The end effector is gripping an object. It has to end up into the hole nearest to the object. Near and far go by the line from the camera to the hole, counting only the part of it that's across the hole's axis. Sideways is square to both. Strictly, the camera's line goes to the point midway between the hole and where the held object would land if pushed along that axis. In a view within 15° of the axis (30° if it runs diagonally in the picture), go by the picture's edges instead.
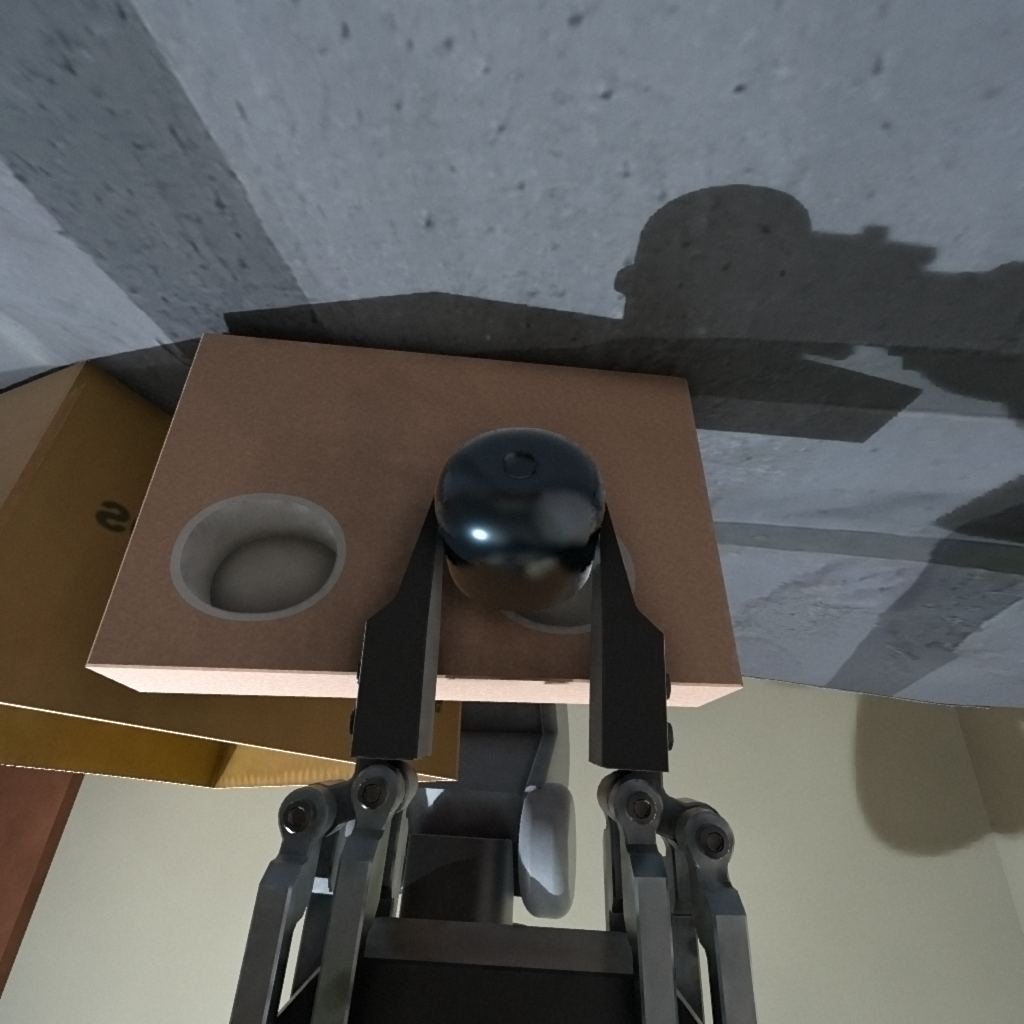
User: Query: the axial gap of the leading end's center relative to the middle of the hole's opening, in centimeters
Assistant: 0.77 cm

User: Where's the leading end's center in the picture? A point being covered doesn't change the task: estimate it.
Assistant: (519,554)

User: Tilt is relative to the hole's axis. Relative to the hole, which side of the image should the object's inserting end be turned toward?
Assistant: Left

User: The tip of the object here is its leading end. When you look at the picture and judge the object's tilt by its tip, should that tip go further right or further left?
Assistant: The tip should go further left.

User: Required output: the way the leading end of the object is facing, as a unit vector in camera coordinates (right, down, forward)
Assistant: [0.01, 0.49, 0.87]

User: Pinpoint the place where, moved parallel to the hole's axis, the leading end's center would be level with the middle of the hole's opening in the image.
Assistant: (515,566)

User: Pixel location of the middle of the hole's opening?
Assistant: (559,569)

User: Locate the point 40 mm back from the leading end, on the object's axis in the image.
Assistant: (519,469)
